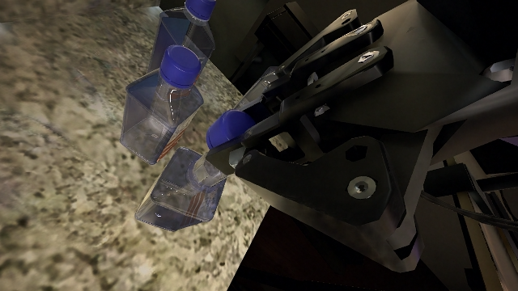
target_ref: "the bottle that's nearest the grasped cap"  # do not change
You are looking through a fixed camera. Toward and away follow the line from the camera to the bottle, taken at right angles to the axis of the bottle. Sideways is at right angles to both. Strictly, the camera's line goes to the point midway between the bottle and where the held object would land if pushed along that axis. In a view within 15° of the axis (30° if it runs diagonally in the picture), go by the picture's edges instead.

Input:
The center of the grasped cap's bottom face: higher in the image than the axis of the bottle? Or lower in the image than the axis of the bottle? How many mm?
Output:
9.3 mm higher

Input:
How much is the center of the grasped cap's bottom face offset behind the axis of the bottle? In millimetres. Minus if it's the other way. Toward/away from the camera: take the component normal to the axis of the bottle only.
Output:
9.3

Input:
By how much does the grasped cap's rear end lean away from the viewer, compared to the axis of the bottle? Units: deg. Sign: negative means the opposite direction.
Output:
1

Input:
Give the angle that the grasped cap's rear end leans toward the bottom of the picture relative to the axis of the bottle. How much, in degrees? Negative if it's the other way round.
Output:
2

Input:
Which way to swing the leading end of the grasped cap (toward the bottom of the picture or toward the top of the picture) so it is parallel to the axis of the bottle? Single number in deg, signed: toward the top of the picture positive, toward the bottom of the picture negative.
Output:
-2

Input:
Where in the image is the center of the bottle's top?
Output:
x=218, y=164

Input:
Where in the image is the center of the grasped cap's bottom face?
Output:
x=226, y=141

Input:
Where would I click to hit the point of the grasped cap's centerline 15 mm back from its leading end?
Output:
x=236, y=132

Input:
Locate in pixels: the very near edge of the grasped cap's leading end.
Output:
x=211, y=152

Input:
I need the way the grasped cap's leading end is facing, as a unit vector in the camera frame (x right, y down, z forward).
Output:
[-0.61, 0.39, 0.69]

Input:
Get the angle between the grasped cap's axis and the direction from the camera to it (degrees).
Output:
39

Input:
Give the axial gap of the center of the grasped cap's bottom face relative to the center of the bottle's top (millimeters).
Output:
14.1

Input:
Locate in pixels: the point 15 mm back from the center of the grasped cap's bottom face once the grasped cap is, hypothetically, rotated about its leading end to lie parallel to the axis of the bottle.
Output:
x=236, y=132

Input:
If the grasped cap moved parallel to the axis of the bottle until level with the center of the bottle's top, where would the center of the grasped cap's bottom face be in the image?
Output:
x=218, y=148
